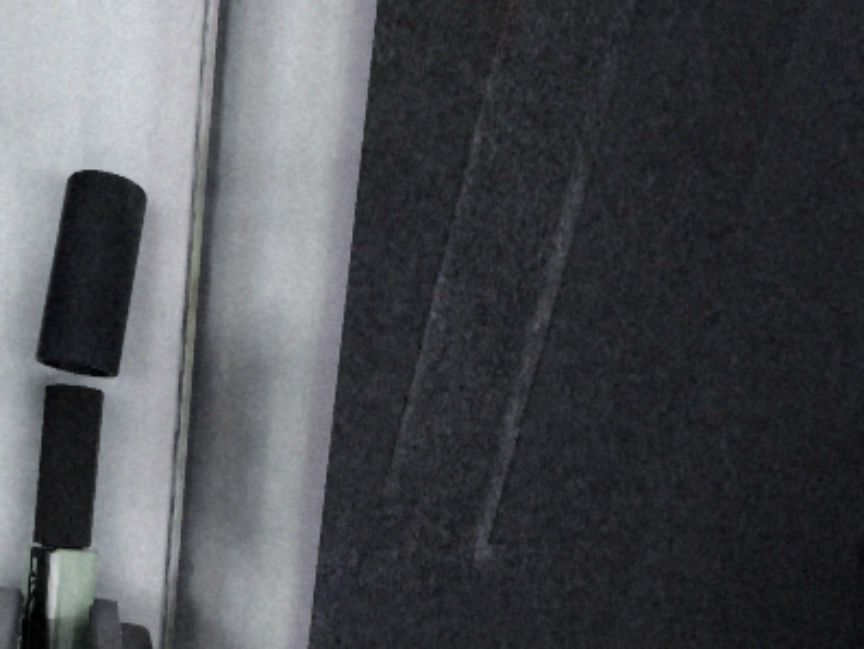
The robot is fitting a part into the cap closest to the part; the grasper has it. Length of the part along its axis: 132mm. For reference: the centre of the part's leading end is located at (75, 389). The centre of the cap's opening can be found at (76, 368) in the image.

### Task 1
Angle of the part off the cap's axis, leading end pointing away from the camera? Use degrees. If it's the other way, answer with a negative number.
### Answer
+3
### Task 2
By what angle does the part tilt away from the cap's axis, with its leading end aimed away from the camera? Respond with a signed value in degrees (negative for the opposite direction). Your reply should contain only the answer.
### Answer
+3
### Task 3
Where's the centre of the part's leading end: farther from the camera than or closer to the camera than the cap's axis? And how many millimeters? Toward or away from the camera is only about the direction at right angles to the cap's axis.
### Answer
Hard to tell from this view: somewhere between 1.0 mm closer and 13.0 mm farther. I'd look again from closer, or from another side.
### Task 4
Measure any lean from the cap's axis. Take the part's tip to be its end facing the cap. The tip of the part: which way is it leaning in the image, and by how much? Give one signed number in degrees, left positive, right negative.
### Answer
5°
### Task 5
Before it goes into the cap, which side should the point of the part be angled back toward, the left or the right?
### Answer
It should be angled back toward the right.
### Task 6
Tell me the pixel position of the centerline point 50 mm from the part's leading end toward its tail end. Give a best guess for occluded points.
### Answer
(57, 603)
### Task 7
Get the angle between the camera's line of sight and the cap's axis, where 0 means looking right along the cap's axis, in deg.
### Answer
82°
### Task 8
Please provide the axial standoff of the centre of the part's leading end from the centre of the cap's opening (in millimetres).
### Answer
4.2 mm
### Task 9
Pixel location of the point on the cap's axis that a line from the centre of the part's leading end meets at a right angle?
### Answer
(73, 387)
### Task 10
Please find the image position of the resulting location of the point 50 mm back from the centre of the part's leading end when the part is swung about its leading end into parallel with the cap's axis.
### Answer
(39, 598)
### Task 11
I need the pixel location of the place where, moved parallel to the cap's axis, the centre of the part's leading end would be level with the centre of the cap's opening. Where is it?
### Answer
(78, 371)
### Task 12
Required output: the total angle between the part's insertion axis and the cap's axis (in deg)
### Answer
6°
